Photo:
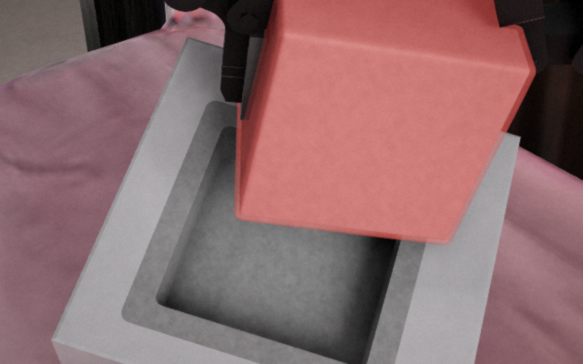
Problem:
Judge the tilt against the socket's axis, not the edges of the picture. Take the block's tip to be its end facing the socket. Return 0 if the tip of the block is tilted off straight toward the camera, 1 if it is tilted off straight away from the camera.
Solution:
0
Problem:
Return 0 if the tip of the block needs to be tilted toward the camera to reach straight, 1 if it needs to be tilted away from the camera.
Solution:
1
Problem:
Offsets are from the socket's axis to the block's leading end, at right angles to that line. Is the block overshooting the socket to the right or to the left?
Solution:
right
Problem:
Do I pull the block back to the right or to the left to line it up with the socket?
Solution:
left
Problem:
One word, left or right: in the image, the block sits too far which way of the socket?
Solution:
right
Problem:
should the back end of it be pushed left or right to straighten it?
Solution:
left
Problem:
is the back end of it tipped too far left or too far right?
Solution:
right
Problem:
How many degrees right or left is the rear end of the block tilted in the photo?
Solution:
2° right.
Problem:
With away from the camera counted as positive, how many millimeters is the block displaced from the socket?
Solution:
25 mm
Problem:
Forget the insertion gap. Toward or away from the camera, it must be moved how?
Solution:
Toward the camera
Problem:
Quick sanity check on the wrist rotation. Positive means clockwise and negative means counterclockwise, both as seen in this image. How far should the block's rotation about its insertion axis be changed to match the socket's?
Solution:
15°
